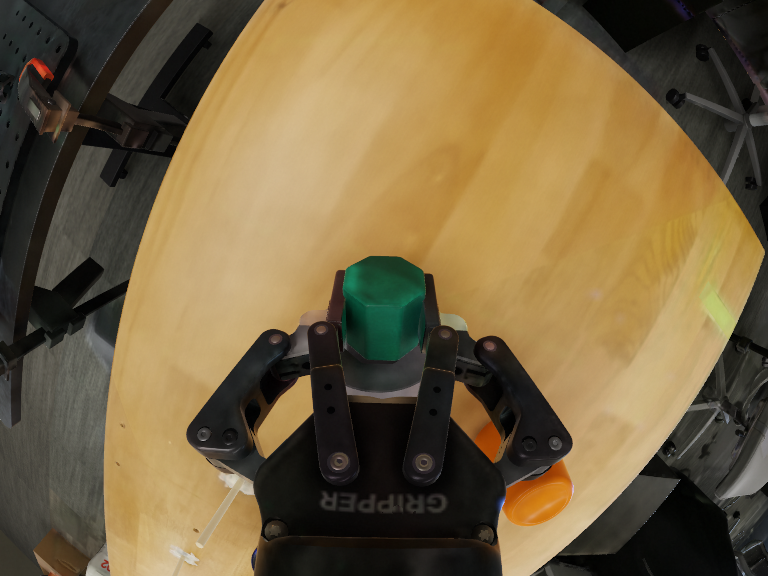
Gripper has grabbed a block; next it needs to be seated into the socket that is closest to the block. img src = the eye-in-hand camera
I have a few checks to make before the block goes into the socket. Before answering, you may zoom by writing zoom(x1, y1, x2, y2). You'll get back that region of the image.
zoom(300, 260, 440, 400)
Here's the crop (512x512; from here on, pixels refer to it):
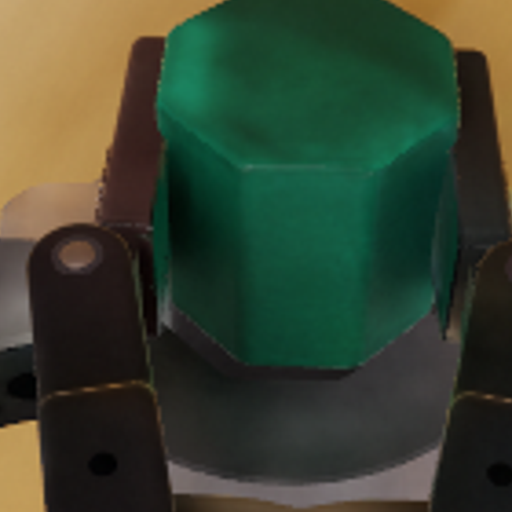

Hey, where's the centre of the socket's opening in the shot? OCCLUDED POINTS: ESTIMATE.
(288, 278)

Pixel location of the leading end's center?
(302, 269)

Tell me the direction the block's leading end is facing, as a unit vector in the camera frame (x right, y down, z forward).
[-0.03, 0.77, 0.64]

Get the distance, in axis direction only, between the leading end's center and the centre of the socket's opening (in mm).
4.1

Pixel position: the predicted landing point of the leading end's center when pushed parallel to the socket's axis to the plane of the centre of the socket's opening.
(301, 287)

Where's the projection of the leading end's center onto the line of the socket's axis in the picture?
(288, 259)

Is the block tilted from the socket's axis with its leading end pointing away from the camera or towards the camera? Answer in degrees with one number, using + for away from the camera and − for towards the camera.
+1

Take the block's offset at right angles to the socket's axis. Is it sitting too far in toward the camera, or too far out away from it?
Too far in toward the camera
